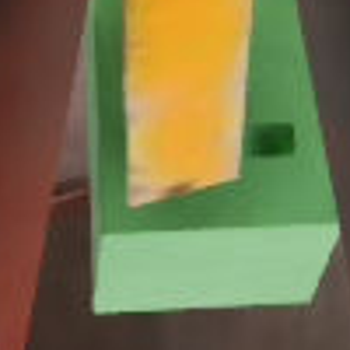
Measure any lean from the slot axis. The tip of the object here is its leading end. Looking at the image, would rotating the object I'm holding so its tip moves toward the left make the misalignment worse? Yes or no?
No

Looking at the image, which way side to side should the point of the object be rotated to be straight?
Left

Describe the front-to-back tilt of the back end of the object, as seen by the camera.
Leaning away from the camera

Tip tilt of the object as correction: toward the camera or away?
As correction, the tip should be tilted 3.6° away from the camera.

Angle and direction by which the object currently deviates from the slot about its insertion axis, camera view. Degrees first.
12.1° counterclockwise

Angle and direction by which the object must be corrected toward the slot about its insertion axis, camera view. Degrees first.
12.1° clockwise

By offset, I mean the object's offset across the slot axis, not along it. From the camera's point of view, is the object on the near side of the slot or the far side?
The near side.

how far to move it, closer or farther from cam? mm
farther, 8.3 mm

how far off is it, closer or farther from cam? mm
closer, 8.3 mm

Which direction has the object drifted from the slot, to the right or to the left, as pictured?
It has drifted to the left.

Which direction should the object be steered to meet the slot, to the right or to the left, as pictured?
It should be steered to the right.

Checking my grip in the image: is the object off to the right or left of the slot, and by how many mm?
Left, 3.5 mm
